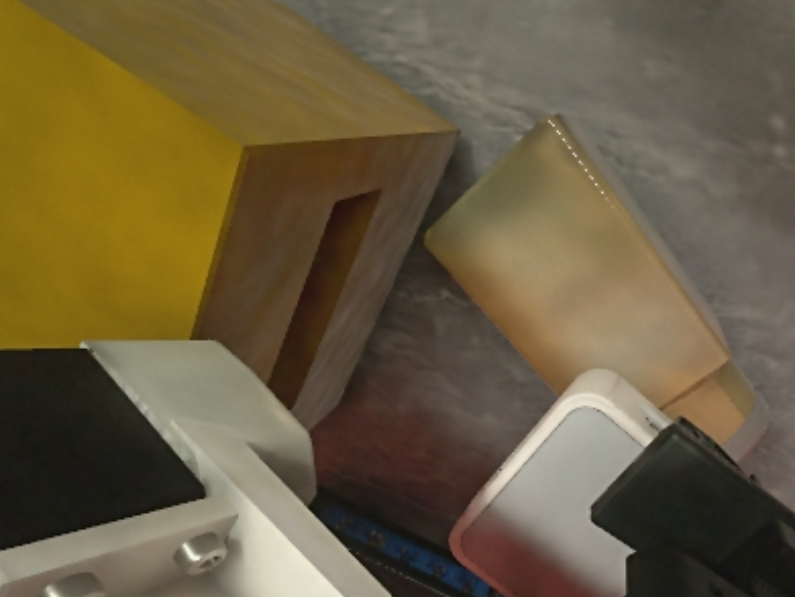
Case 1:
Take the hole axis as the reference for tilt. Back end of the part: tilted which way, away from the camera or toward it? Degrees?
Toward the camera, 2°
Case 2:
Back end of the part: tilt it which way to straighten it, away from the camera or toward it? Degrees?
Away from the camera, 2°
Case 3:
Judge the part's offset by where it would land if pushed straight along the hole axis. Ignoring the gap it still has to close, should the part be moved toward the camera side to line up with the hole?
Yes
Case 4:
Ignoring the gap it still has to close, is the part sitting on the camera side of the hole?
No
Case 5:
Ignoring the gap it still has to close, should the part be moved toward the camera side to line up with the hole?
Yes
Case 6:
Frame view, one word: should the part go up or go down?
up
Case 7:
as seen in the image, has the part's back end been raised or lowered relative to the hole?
it's been lowered.
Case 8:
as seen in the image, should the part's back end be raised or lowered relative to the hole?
it should be raised.
